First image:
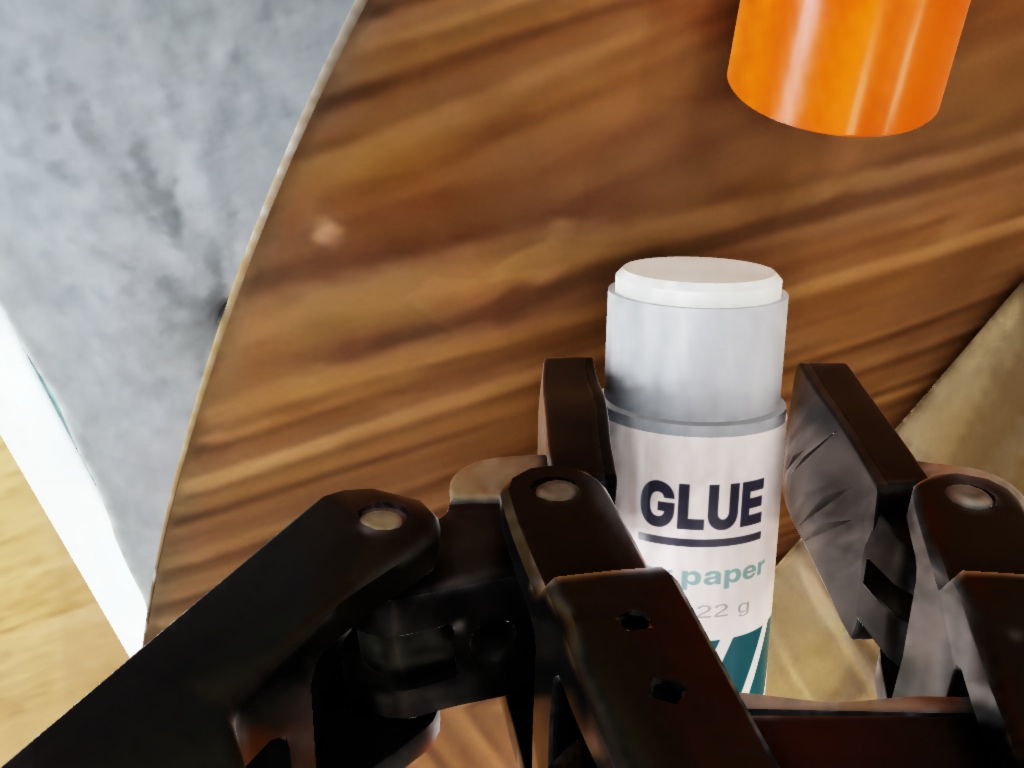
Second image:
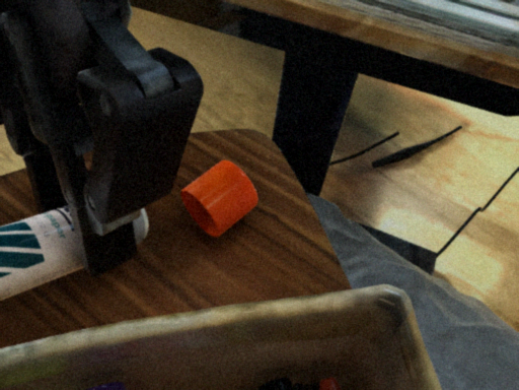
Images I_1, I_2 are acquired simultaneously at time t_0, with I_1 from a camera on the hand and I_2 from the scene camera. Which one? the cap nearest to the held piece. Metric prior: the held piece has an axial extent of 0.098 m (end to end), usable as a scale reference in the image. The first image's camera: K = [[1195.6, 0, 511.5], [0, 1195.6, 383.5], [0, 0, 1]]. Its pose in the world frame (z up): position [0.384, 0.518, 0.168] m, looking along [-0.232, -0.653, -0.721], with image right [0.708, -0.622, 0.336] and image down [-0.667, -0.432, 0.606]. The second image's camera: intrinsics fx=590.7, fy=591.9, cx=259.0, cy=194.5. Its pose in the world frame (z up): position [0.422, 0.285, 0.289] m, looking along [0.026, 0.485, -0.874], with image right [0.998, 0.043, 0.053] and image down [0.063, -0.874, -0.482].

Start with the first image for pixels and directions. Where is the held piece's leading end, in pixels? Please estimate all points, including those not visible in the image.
(698, 267)

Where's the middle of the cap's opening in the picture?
(832, 88)

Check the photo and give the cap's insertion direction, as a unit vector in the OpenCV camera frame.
[0.04, -0.78, -0.63]

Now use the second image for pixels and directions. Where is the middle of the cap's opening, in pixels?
(199, 214)

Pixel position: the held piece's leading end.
(135, 215)

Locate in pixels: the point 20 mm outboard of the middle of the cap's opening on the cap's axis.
(165, 240)

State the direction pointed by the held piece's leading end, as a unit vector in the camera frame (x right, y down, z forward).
[0.72, -0.28, 0.64]

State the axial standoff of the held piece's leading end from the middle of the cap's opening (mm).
22.7 mm

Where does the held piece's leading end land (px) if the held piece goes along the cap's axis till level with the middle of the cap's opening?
(174, 186)

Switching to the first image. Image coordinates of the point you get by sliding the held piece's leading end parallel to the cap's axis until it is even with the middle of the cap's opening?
(724, 114)

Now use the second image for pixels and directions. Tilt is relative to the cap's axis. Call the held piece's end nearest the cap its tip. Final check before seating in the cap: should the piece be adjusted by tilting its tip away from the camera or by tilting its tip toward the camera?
It should be adjusted by tilting its tip 19° toward the camera.

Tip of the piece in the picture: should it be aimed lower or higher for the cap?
higher

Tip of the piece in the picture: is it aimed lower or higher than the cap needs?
lower

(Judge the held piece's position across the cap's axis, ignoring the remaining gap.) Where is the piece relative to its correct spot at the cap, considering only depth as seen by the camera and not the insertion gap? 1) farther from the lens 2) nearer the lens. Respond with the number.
1

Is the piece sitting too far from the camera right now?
Yes

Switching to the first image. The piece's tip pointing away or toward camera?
away
